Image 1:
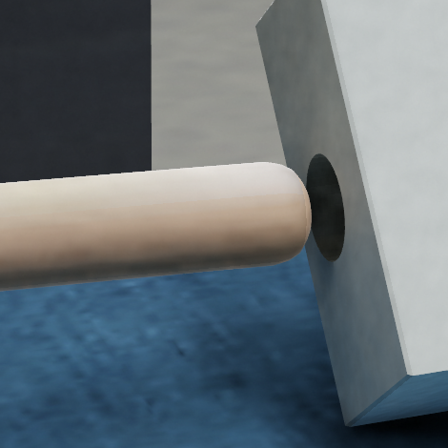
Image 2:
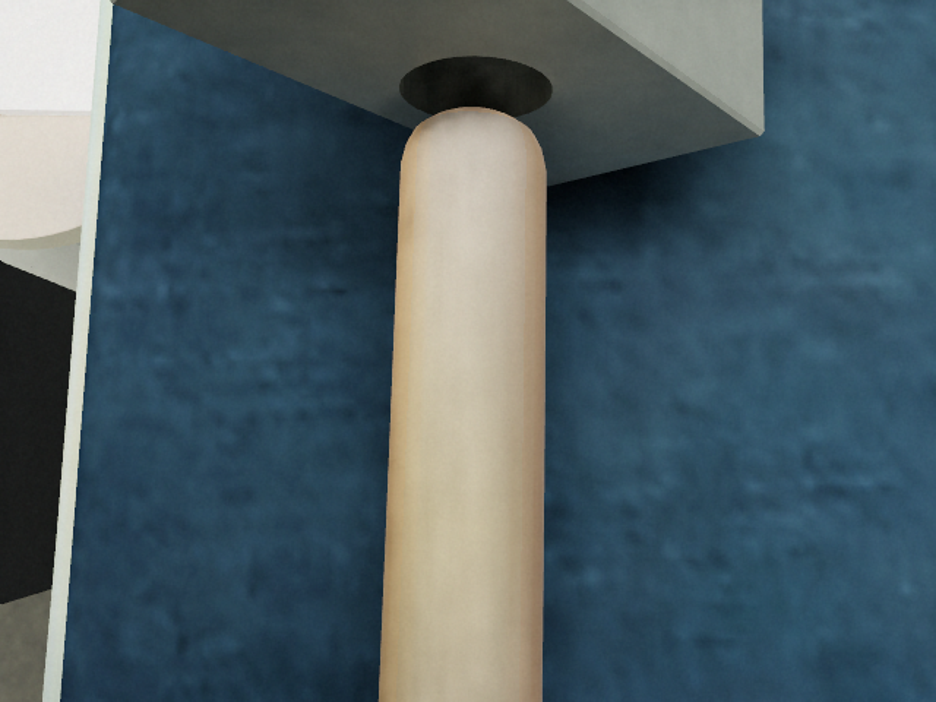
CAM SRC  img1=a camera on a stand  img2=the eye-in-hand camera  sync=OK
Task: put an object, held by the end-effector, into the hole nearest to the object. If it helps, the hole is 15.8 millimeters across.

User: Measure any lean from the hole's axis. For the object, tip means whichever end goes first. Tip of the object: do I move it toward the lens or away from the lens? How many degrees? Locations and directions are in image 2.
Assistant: Toward the lens, 3°
